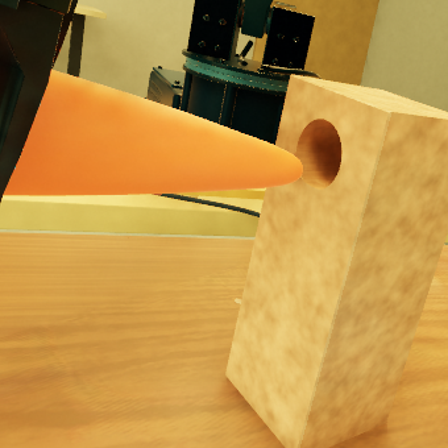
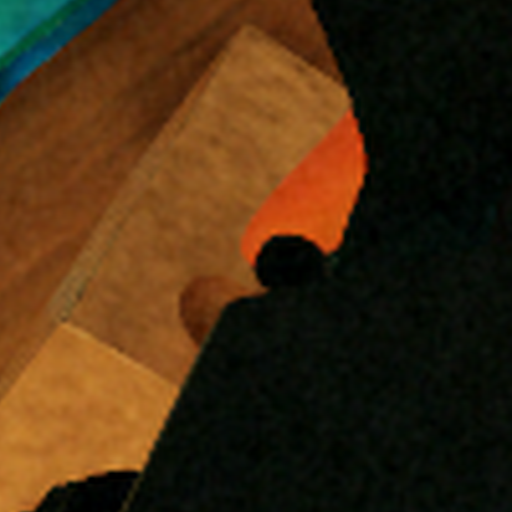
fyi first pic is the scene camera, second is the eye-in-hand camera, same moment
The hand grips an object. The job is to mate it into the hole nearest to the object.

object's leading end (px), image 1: [301, 170]
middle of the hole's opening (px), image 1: [317, 154]
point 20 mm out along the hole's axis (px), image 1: [255, 151]
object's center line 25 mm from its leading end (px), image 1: [205, 157]
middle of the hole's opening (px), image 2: [239, 325]
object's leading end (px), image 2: [247, 257]
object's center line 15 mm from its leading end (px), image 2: [327, 200]
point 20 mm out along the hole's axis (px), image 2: [319, 227]
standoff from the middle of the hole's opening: 8.0 mm
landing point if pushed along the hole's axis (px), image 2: [216, 296]
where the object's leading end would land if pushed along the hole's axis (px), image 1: [325, 171]
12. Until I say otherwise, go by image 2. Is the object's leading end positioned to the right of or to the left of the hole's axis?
left
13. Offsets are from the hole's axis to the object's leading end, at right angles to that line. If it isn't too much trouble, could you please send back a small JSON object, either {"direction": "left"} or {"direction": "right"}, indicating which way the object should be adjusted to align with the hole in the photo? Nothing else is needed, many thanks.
{"direction": "right"}
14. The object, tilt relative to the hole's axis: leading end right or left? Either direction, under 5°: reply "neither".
left
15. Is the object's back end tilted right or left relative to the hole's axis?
right
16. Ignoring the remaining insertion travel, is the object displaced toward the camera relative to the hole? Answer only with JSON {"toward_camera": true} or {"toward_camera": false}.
{"toward_camera": false}
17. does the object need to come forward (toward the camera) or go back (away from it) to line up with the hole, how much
forward, 2.3 mm
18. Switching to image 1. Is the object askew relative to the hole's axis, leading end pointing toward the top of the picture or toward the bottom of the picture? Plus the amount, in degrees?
5° down
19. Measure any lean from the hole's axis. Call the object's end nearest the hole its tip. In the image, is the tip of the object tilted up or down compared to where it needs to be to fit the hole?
down
